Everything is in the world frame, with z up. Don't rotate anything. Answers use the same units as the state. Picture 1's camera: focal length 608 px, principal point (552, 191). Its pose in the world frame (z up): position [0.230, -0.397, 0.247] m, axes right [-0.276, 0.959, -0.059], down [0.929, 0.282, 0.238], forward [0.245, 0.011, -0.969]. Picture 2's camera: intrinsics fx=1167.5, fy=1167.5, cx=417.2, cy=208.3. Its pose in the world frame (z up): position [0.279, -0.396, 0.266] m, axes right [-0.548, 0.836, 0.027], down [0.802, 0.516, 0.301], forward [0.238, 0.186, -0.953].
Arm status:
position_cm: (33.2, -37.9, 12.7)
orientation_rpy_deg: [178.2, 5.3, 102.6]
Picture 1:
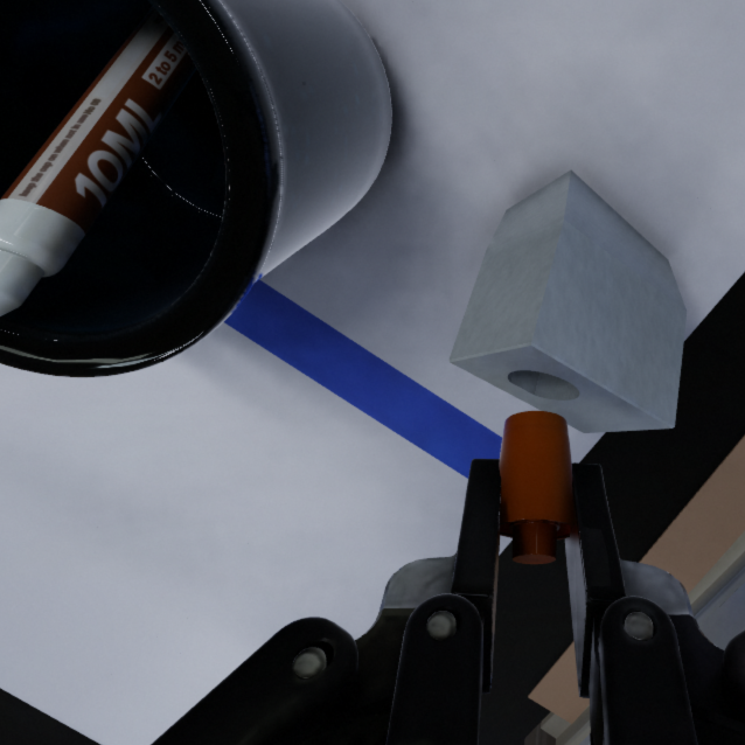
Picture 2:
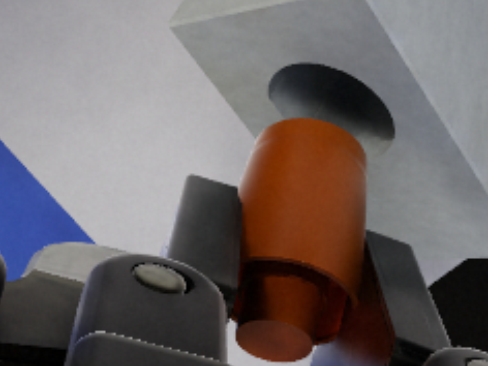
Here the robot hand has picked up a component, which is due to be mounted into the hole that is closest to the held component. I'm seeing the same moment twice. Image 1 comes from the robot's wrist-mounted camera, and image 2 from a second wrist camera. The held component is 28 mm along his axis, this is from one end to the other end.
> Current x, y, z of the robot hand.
(33.2, -37.9, 12.7)
